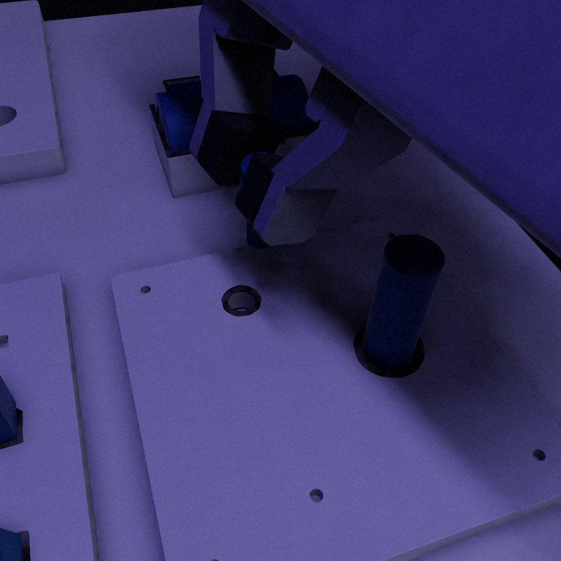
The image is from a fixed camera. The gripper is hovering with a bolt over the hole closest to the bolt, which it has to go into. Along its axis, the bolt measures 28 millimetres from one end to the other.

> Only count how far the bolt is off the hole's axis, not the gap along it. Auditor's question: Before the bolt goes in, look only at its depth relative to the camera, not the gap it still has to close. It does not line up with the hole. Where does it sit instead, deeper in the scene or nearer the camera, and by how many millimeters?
Deeper in the scene, 3 mm
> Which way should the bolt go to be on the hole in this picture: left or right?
left
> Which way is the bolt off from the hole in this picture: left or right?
right
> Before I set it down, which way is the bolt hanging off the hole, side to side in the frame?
Right
